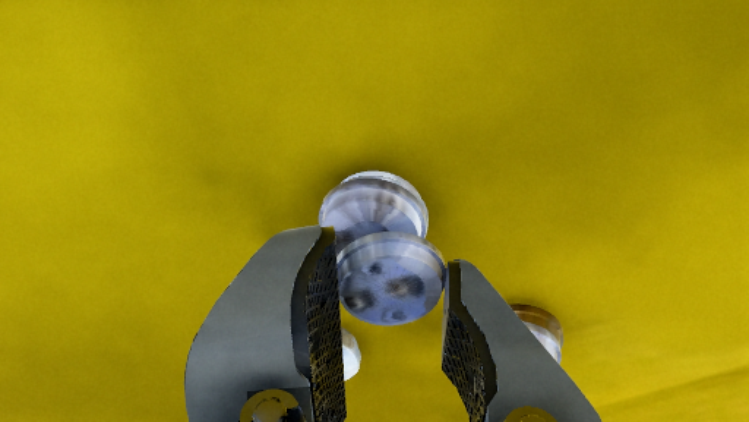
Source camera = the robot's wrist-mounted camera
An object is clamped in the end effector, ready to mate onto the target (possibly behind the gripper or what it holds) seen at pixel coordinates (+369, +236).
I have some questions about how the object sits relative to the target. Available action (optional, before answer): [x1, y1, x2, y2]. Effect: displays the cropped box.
[260, 70, 510, 320]
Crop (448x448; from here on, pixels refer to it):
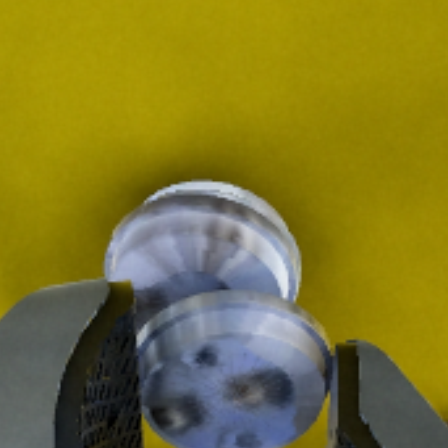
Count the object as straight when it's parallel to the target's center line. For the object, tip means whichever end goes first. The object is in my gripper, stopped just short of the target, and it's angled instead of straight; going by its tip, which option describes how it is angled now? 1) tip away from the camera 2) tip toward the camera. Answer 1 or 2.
1
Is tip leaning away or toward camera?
away
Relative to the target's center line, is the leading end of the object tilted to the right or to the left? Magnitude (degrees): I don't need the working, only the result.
Left, 8.8°
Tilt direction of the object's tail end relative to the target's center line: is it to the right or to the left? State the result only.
Right
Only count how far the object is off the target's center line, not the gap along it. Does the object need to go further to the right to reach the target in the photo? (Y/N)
N
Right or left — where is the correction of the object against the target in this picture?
Left
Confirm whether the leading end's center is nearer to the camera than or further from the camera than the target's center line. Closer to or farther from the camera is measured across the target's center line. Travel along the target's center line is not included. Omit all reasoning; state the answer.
Further
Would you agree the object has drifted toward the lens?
No
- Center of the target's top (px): [196, 298]
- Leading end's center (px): [230, 361]
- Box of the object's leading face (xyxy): [129, 286, 330, 428]
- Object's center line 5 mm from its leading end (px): [232, 390]
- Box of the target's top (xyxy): [109, 232, 283, 359]
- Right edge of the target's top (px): [283, 313]
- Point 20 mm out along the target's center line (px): [174, 416]
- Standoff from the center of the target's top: 7.9 mm
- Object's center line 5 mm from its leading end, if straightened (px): [226, 390]
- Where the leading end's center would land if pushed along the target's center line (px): [236, 316]
